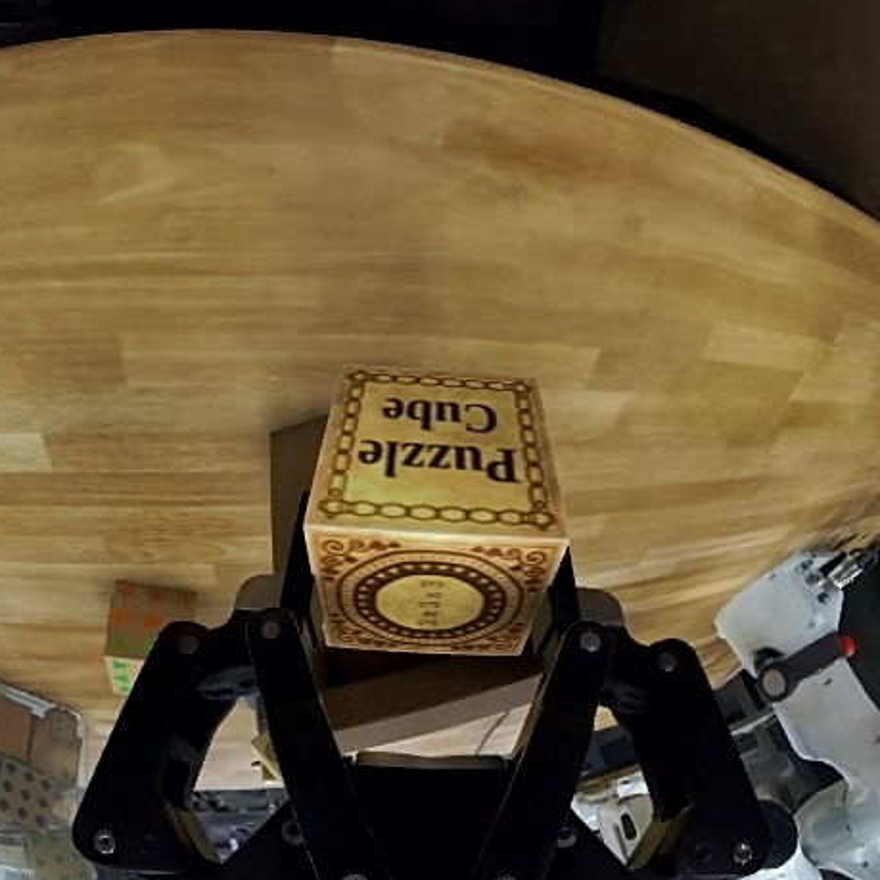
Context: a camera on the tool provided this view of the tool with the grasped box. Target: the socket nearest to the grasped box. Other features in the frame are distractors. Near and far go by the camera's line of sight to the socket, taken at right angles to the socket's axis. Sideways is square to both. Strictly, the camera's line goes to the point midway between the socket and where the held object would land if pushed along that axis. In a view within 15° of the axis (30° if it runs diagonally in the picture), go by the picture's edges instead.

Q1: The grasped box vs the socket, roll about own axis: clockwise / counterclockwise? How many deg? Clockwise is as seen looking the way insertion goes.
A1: clockwise, 14°
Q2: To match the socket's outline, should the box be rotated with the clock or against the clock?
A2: against
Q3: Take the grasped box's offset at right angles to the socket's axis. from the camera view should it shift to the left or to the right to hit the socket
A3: to the left
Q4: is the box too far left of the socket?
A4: no
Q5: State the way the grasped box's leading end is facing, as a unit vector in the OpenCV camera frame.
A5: [-0.09, 0.74, 0.67]
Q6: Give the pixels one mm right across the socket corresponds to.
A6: 2.8
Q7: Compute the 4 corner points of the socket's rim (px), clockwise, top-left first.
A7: [299, 542], [446, 498], [494, 643], [315, 692]
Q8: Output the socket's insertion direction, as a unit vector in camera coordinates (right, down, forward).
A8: [0.18, 0.69, 0.70]
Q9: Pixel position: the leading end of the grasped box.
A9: [426, 570]
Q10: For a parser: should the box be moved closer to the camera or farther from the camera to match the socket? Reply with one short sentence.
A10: It should be moved farther from the camera.
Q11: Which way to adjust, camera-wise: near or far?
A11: Far.
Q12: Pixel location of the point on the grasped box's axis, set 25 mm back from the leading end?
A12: [430, 522]
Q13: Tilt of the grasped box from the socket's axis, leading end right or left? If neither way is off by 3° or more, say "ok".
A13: left
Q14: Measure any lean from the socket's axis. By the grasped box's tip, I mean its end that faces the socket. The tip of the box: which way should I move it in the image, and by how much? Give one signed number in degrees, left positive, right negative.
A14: -15°
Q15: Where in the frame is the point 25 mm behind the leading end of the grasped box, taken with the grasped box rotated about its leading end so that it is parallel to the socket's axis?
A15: [407, 527]
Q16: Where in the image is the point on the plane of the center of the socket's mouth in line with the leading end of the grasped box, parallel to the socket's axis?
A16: [432, 586]
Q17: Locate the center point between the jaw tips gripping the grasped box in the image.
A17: [431, 508]
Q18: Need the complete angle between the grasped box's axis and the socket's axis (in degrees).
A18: 16°
